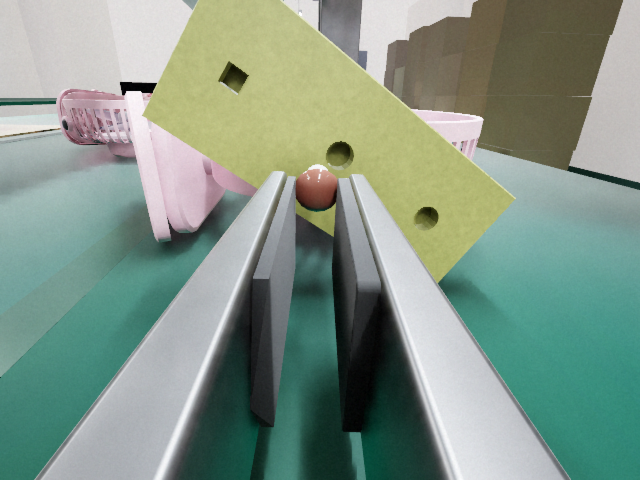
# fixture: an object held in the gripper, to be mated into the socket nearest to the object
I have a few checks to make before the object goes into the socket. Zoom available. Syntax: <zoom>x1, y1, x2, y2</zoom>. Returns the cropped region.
<zoom>240, 80, 390, 230</zoom>
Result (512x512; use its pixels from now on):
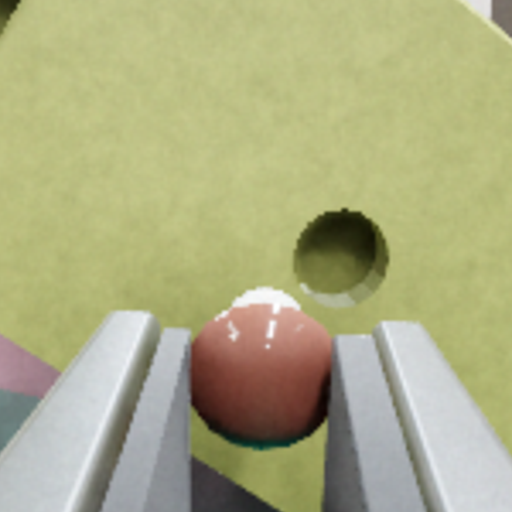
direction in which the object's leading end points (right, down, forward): [0.01, -0.60, 0.80]

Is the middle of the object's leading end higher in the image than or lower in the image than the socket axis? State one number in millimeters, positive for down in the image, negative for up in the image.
+1.6

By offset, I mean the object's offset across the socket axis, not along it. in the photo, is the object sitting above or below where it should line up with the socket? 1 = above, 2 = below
2
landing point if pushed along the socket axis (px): (247, 277)
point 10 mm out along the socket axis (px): (355, 276)
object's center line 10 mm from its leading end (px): (263, 382)

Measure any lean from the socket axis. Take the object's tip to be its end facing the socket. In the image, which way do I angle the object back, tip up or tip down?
Tip down

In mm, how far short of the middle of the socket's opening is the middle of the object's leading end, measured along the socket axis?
Can't tell exactly from nearly end-on: probably 13 to 26 mm. A look from the side would help.
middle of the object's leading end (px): (265, 325)

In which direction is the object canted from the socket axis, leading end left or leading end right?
right

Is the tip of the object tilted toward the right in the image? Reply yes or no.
yes
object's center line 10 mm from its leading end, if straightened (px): (275, 353)
